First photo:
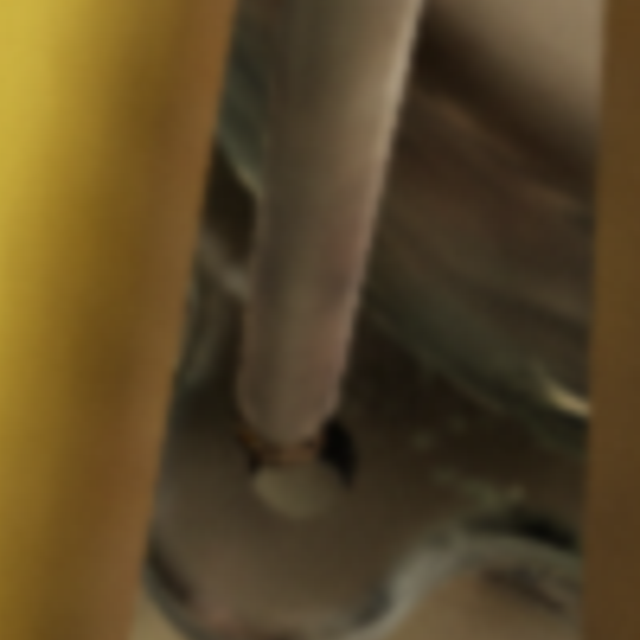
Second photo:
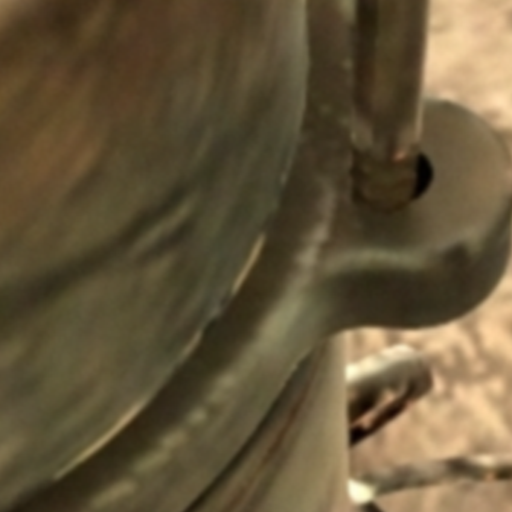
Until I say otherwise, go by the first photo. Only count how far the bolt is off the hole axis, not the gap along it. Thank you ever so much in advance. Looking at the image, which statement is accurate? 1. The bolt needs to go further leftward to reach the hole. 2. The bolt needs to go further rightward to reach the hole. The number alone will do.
2
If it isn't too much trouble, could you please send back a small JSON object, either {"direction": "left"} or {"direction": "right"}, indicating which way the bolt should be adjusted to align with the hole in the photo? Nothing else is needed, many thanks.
{"direction": "right"}
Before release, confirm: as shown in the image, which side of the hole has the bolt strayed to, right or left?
Left
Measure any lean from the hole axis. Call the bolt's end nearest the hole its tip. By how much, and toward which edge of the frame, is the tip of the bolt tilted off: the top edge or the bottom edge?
2° toward the top edge
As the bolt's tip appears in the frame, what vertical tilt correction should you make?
Tip tilted down
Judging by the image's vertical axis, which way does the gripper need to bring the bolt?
Down
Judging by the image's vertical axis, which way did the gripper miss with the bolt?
Up
